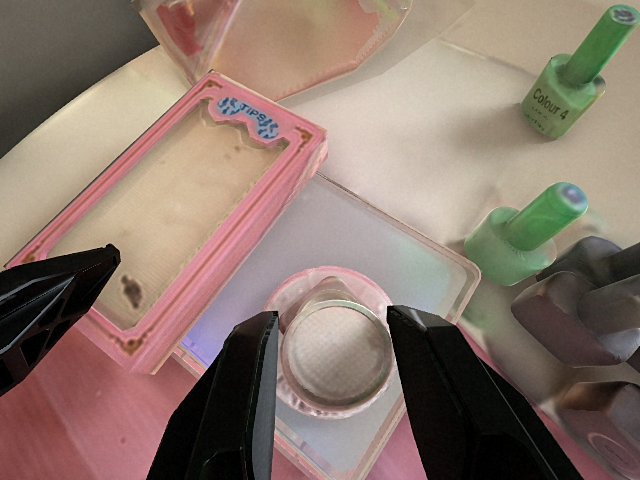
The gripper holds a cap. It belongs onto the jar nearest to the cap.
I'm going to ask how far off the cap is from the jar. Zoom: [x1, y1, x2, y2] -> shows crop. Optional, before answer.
[220, 180, 500, 460]
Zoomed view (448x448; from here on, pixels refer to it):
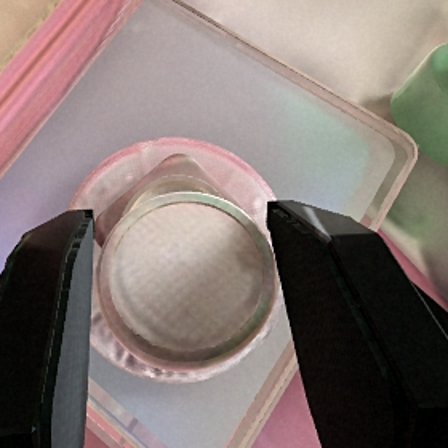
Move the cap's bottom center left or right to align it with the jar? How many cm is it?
left, 0.16 cm
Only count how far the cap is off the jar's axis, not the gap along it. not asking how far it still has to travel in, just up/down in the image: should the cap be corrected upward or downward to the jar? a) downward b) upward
b
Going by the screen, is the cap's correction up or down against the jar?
The correction is up on the screen.
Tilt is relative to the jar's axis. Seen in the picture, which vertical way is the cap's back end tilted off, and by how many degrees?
Up, 10.7°
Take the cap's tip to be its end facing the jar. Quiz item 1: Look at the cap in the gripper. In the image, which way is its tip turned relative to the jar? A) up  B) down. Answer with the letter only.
B
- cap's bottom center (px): (185, 282)
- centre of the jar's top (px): (175, 227)
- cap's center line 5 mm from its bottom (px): (187, 274)
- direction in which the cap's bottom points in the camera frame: [-0.02, 0.54, 0.84]
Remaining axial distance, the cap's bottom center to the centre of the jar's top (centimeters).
Unclear from nearly end-on: probably 2.00 to 3.40 cm. A look from the side would settle it.
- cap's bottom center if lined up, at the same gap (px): (175, 207)
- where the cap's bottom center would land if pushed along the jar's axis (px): (183, 290)
